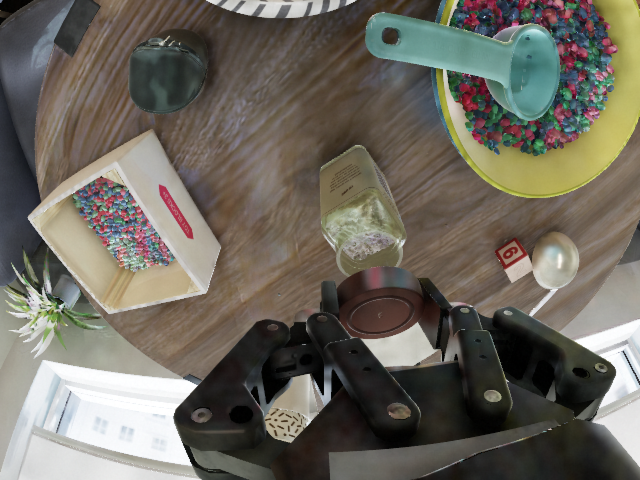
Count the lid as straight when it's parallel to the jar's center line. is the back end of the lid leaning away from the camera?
yes
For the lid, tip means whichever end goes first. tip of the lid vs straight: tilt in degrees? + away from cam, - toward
-4.7°
